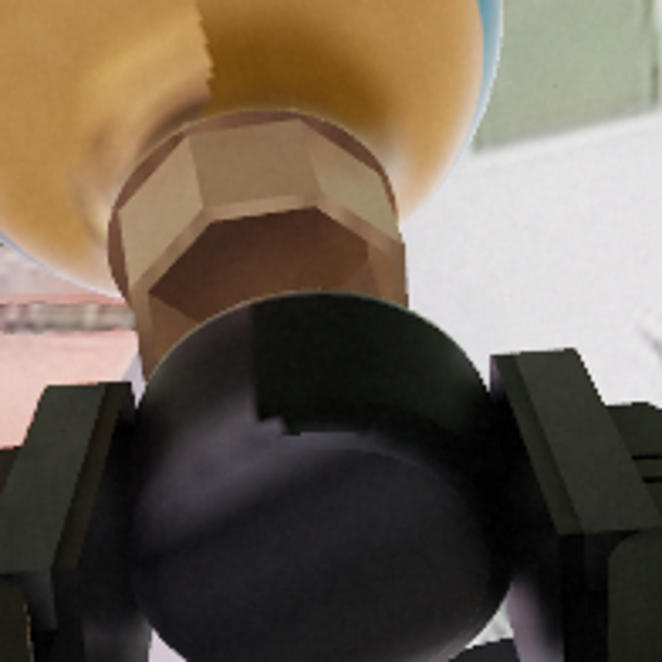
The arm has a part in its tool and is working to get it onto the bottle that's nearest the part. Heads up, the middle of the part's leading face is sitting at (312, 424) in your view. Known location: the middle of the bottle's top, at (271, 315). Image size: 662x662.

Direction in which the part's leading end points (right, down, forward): [-0.03, -0.52, 0.85]
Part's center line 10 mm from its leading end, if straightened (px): (333, 506)
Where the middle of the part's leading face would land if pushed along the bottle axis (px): (302, 384)
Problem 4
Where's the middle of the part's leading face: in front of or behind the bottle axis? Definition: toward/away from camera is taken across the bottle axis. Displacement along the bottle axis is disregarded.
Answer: Behind
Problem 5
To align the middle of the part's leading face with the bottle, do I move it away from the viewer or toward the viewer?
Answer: Toward
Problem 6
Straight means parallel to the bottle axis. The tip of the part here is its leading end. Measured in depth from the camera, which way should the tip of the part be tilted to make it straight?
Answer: Toward the camera
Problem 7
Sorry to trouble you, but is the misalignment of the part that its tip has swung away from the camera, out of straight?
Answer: Yes
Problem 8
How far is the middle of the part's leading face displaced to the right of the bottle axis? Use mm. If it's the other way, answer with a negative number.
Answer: 1.1
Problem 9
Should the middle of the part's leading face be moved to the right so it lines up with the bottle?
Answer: No
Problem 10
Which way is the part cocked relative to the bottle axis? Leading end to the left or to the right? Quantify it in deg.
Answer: Right, 6 degrees
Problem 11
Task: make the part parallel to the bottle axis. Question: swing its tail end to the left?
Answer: No
